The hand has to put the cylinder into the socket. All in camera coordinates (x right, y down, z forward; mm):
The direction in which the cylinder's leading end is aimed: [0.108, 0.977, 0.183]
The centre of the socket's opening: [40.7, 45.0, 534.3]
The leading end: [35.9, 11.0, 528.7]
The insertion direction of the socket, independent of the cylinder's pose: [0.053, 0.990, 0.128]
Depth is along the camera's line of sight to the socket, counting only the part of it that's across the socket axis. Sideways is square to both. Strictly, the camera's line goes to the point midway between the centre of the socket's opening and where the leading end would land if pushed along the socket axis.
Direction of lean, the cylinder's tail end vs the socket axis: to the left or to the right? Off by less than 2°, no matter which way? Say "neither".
left

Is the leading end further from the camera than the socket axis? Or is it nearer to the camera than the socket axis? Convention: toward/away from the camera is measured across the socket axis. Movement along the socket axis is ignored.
nearer

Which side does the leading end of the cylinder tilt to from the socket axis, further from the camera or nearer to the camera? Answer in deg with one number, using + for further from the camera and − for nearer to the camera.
3

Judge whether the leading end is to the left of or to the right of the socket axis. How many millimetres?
left, 3 mm
